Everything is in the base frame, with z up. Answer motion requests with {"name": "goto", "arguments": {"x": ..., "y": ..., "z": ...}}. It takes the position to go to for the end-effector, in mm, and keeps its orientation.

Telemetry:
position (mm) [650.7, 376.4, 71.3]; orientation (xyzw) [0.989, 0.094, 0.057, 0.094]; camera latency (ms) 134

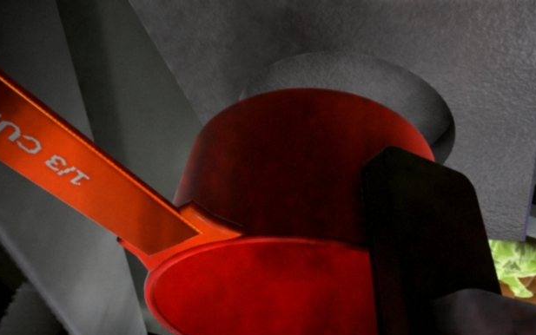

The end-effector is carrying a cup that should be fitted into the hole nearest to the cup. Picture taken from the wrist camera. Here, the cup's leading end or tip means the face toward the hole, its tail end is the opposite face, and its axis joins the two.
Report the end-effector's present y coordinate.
376.4 mm
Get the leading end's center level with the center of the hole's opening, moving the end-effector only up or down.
{"name": "goto", "arguments": {"x": 650.7, "y": 376.4, "z": 46.8}}
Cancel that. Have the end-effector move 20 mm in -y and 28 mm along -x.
{"name": "goto", "arguments": {"x": 622.7, "y": 356.4, "z": 71.3}}
